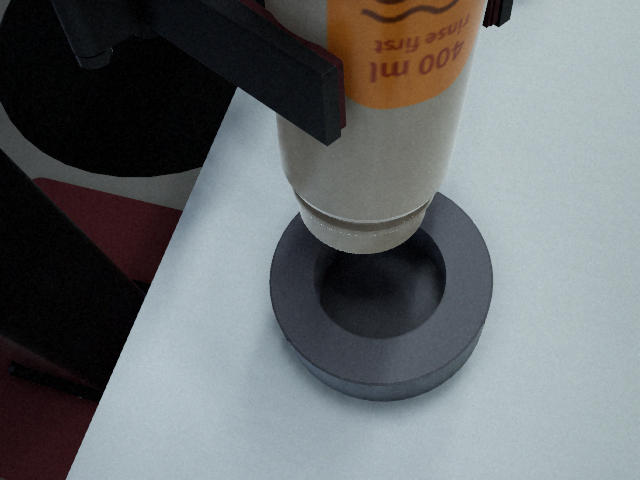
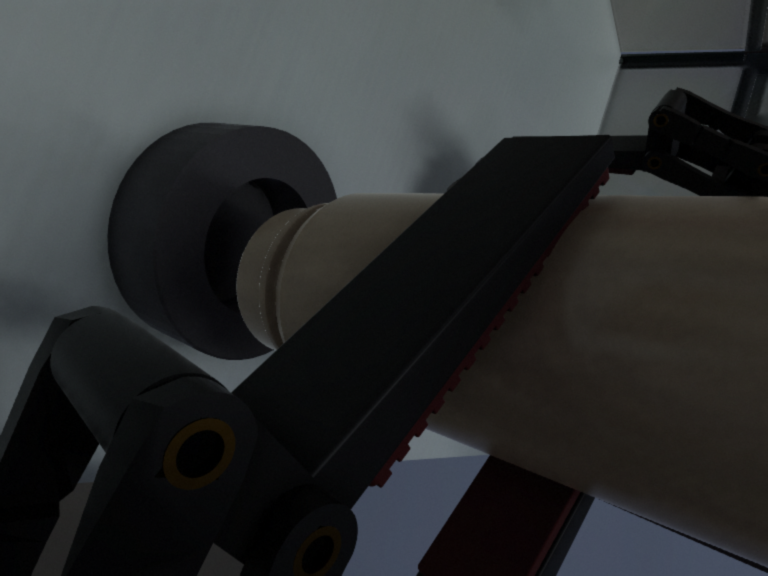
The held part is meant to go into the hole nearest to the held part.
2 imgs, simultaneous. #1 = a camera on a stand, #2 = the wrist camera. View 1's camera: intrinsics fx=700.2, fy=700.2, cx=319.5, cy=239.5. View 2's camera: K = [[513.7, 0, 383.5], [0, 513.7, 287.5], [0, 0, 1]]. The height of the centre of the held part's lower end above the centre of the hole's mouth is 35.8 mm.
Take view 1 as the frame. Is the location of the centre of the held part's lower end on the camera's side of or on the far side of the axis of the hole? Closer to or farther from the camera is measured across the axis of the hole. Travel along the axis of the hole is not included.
far side
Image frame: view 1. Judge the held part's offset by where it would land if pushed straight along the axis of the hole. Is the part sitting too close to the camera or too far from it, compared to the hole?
Too far
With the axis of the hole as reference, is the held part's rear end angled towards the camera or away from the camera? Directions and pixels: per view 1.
away
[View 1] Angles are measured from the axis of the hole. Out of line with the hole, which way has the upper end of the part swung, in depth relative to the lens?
Away from the lens
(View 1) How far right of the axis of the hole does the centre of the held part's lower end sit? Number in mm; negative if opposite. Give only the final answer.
-3.0
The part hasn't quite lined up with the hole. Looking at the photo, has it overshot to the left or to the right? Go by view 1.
It has overshot to the left.
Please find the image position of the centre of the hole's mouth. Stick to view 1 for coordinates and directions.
(379, 274)
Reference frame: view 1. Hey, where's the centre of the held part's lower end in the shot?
(362, 200)
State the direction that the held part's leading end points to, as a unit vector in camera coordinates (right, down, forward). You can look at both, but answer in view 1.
[0.01, 0.53, 0.84]
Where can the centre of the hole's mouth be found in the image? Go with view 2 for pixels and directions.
(264, 248)
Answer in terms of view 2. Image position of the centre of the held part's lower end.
(300, 281)
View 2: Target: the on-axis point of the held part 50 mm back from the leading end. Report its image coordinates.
(418, 304)
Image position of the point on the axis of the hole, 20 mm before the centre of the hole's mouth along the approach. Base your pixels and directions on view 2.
(301, 258)
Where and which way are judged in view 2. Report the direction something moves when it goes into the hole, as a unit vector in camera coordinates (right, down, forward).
[-0.80, -0.22, 0.55]
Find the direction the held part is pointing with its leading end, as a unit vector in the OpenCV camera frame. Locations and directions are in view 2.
[-0.73, -0.13, 0.68]
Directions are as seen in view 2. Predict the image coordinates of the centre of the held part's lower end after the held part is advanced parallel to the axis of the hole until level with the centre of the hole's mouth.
(230, 259)
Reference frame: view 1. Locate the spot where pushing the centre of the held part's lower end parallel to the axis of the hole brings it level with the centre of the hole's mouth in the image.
(367, 240)
